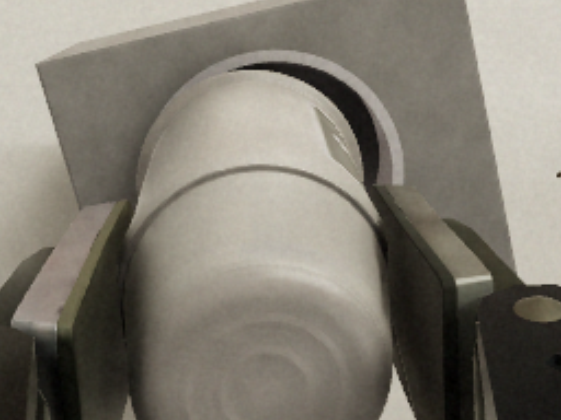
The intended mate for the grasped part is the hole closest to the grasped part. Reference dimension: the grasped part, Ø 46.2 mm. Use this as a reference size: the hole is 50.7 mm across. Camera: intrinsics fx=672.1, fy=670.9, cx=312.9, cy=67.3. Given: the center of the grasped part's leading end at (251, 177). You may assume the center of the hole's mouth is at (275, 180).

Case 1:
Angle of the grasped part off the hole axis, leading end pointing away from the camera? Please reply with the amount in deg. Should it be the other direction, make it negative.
0

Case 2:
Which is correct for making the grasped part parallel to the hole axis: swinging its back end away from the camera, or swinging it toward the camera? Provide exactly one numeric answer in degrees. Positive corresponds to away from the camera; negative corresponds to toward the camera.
0

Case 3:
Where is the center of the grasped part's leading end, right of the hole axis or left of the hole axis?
left

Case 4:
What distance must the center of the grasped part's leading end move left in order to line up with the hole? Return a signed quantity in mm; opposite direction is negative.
-4.8

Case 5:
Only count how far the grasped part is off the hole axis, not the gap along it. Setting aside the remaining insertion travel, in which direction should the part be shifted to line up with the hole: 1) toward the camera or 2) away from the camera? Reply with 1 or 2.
2

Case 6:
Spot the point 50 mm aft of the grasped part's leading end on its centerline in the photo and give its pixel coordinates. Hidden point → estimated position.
(258, 294)

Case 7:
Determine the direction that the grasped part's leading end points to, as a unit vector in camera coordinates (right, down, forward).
[-0.11, -0.16, 0.98]

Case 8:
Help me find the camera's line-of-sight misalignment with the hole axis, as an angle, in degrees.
18 degrees

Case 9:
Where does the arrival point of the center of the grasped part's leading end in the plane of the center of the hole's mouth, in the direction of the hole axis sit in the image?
(251, 176)

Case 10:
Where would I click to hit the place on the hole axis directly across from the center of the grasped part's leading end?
(275, 181)
